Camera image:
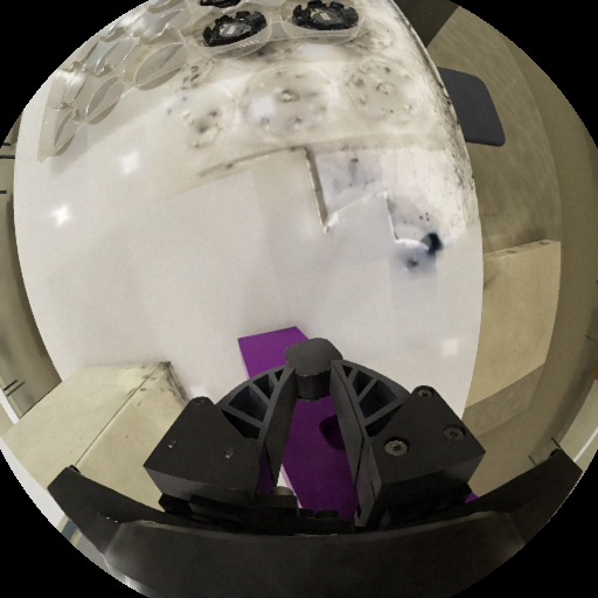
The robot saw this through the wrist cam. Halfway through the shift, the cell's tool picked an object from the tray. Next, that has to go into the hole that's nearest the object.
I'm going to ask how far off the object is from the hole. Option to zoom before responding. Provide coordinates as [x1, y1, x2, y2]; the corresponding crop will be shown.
[220, 300, 410, 490]
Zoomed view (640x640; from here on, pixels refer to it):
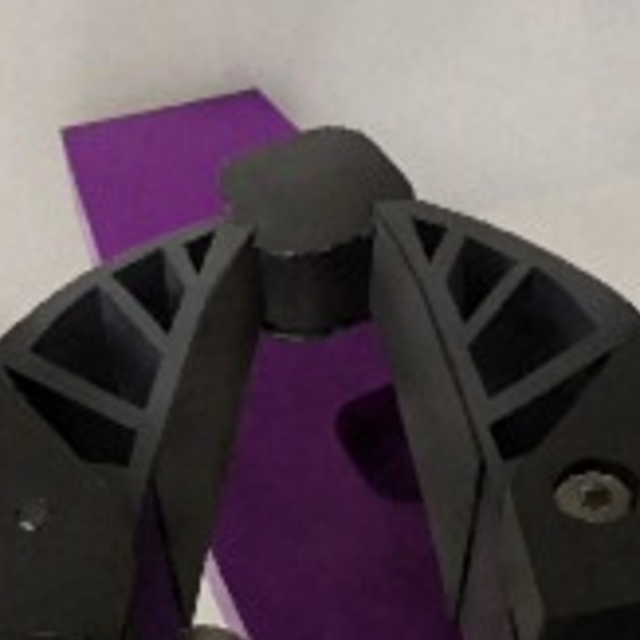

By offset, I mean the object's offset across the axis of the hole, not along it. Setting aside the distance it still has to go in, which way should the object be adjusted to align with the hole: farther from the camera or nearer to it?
Nearer

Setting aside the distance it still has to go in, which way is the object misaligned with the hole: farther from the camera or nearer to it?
Farther

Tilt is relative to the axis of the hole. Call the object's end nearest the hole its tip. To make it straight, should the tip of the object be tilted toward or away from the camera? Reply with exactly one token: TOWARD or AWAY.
TOWARD

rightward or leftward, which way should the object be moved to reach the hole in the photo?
rightward

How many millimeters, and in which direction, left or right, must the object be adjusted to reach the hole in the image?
18 mm, right

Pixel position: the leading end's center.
x=317, y=277

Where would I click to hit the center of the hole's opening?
x=423, y=432

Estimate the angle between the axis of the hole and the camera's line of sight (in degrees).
41

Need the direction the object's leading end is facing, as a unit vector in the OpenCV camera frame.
[0.07, 0.90, 0.44]

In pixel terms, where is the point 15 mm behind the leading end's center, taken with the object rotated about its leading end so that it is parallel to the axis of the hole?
x=313, y=203

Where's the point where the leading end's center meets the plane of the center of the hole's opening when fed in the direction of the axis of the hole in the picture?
x=322, y=384

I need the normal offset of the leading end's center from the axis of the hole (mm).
22

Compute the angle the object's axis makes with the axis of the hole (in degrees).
9
